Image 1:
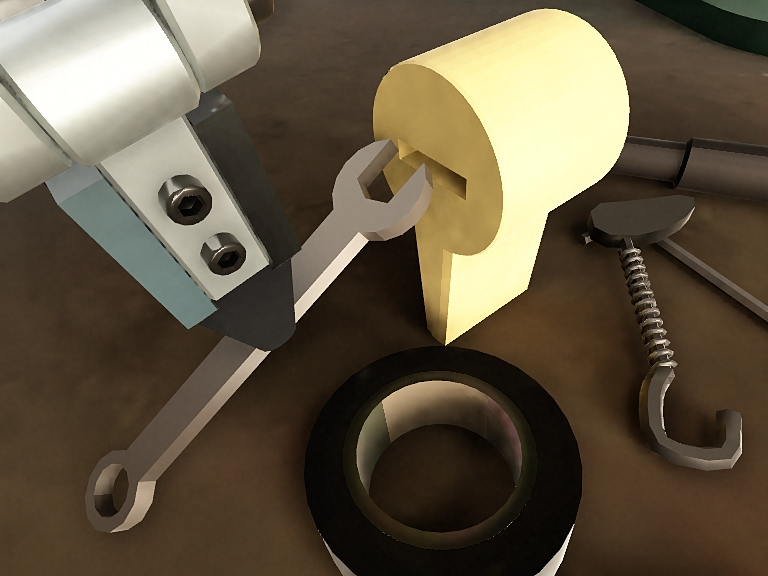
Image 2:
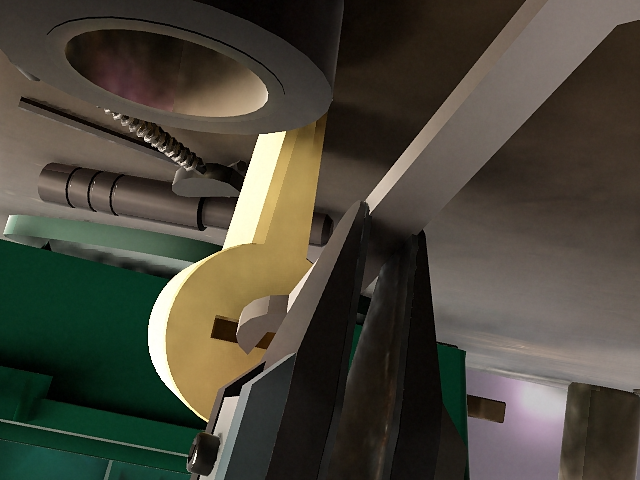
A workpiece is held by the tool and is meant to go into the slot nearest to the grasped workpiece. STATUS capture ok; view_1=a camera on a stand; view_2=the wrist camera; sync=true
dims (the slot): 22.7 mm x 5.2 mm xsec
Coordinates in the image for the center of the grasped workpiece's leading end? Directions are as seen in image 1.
[411, 156]
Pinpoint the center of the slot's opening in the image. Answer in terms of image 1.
[430, 168]
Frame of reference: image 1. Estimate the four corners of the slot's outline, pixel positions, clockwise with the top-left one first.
[397, 138], [466, 179], [465, 200], [399, 158]
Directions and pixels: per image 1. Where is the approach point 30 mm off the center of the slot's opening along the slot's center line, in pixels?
[312, 228]
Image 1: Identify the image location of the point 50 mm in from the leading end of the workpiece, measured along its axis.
[260, 328]
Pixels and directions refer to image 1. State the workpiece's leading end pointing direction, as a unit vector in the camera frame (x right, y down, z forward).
[0.66, -0.75, -0.07]
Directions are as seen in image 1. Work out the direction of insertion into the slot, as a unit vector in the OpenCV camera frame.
[0.80, -0.48, 0.35]
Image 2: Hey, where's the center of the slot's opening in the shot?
[260, 336]
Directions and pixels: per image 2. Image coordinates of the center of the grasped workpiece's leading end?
[272, 353]
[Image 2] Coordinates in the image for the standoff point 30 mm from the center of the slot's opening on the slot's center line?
[305, 342]
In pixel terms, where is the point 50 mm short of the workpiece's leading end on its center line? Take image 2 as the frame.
[387, 220]
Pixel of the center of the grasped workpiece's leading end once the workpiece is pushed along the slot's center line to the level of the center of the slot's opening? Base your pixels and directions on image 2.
[268, 352]
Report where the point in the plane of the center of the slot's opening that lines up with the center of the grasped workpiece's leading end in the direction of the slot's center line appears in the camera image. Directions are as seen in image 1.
[422, 150]
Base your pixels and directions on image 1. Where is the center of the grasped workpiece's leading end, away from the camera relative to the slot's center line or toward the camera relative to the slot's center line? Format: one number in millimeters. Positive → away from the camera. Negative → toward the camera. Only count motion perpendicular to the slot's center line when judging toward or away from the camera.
0
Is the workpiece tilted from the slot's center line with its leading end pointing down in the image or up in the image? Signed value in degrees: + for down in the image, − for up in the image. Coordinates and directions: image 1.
-22
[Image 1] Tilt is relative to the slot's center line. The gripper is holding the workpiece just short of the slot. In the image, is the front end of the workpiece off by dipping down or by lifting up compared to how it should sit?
up
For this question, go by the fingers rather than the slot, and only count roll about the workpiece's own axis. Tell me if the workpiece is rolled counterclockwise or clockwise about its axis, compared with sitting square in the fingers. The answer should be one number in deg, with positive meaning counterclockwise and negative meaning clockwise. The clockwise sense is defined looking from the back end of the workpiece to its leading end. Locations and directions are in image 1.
1
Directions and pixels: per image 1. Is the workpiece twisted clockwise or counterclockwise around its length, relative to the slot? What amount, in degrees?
Clockwise, 6 degrees
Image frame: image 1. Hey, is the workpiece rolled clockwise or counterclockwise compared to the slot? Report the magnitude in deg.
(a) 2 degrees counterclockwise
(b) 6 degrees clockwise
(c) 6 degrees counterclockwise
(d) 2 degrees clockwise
b
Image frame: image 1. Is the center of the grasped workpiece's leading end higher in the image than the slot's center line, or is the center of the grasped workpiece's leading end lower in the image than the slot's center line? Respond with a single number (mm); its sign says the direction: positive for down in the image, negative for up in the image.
-4
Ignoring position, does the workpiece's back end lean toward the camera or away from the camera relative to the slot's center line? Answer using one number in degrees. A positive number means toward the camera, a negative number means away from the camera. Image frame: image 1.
-20
